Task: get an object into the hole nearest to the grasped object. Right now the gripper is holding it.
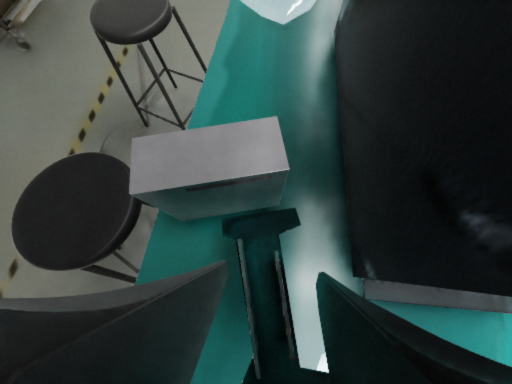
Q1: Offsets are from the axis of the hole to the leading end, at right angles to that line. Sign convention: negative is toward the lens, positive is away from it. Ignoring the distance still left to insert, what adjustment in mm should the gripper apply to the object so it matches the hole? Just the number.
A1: -11
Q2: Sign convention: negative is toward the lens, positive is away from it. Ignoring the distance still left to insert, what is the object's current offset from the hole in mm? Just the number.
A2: 11
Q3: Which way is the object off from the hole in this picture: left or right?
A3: right
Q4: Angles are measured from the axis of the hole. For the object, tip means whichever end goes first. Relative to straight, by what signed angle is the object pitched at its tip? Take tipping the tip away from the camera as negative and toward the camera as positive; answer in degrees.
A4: -6°
